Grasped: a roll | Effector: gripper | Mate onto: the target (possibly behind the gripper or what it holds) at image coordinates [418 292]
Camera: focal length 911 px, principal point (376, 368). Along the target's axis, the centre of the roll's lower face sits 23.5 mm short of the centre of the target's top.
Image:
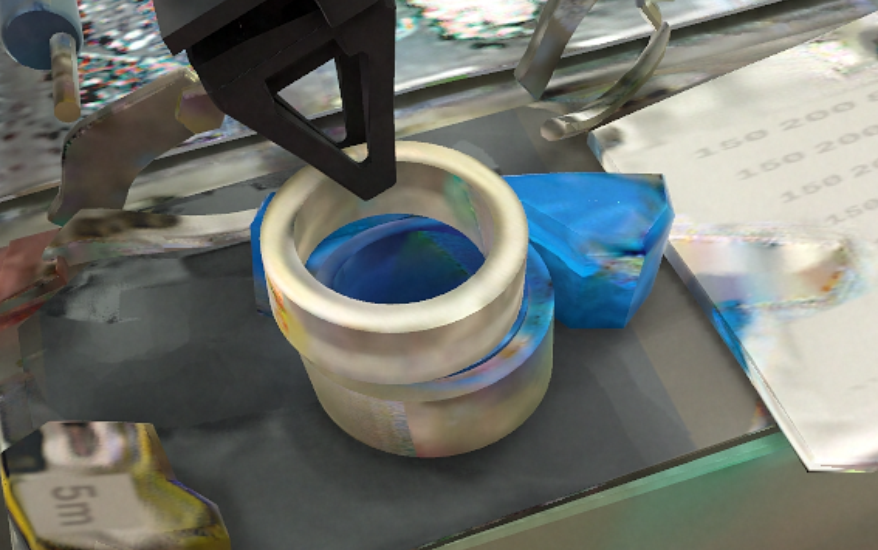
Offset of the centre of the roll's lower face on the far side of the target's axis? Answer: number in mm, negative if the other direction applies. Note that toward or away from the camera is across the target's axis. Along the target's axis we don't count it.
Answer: -11
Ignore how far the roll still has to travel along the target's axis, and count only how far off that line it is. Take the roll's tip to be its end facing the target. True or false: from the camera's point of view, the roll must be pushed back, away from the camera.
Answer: True
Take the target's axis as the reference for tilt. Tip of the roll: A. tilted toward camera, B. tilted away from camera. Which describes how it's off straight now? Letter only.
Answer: A
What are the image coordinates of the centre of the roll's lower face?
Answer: (395, 280)
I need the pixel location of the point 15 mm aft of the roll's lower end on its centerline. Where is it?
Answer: (394, 251)
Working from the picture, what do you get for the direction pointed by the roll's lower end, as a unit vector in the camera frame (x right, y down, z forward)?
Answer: [0.04, 0.62, 0.78]
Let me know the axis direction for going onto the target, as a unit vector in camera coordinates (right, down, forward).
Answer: [0.07, 0.54, 0.84]
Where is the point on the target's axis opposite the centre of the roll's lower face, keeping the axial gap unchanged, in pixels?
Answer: (416, 255)
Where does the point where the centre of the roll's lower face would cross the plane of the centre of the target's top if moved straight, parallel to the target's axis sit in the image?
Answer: (398, 316)
